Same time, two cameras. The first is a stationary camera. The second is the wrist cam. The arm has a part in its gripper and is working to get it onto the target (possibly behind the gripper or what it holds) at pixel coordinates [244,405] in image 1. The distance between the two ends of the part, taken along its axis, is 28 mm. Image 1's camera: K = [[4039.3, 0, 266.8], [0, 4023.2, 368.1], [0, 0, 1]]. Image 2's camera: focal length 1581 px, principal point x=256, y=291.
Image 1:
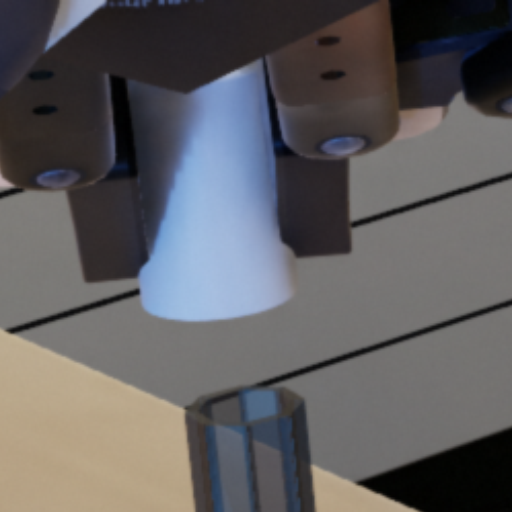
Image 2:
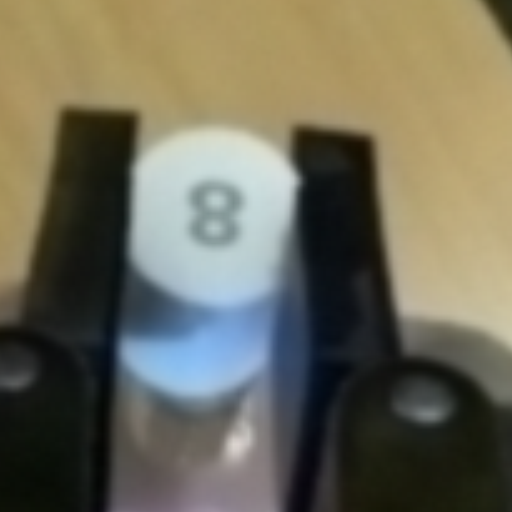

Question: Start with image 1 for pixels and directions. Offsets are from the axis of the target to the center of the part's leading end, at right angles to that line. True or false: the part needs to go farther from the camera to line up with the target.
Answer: False
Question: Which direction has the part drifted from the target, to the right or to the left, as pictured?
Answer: It has drifted to the left.
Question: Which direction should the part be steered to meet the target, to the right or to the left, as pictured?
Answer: It should be steered to the right.
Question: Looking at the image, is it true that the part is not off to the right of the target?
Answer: Yes
